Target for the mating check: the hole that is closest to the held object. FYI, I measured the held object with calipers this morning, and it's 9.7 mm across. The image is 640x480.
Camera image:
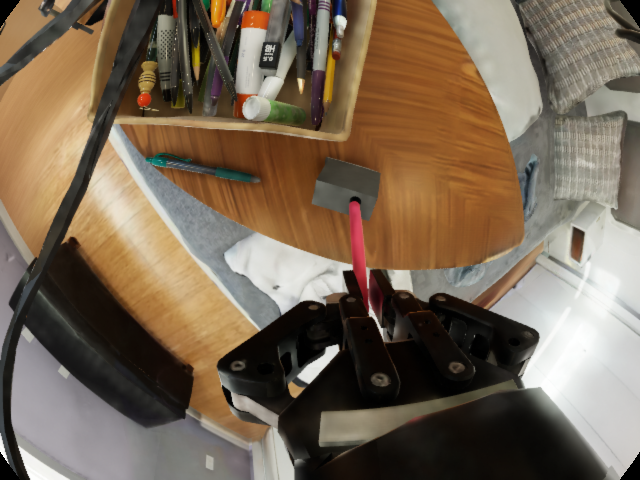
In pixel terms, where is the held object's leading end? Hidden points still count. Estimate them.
(354, 203)

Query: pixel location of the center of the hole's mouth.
(355, 201)

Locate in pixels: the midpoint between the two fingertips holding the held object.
(359, 282)

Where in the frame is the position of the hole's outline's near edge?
(356, 196)

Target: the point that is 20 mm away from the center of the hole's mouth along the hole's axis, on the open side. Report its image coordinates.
(352, 213)

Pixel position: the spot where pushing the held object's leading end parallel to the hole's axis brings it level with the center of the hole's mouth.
(355, 198)

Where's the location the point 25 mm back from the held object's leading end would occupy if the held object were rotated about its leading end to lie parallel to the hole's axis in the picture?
(349, 220)

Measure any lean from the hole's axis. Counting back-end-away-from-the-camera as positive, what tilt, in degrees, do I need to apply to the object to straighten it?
-10 degrees

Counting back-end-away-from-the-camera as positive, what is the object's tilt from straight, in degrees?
10 degrees

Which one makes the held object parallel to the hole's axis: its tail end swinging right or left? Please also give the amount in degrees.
14° left

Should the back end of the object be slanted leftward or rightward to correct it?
It should be slanted leftward.

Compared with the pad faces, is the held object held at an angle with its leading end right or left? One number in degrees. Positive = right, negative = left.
3

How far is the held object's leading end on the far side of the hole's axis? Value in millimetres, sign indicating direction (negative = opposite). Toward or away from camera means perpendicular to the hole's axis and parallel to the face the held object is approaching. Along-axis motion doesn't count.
-3.1

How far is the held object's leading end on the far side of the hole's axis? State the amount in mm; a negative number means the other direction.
-3.1
